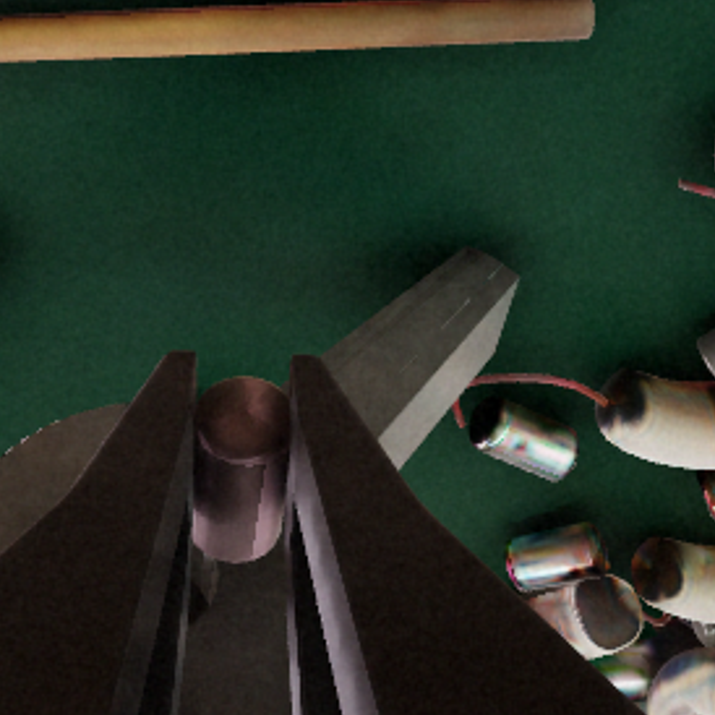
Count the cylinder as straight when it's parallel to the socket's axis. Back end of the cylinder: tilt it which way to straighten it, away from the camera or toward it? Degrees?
Toward the camera, 2°
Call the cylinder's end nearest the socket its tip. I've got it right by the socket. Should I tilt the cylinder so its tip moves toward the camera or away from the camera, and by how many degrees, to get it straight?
Tip away from the camera, 2°
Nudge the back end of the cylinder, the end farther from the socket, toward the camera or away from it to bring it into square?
Toward the camera
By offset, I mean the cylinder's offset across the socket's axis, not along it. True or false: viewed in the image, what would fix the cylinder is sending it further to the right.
False
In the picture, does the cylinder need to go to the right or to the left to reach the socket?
It needs to go to the left.
